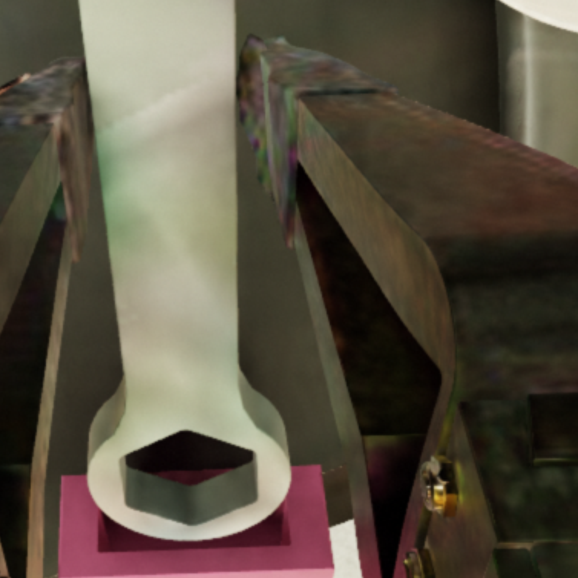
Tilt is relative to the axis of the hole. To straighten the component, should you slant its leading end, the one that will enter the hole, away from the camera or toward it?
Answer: away
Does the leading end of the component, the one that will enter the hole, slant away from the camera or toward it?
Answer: toward
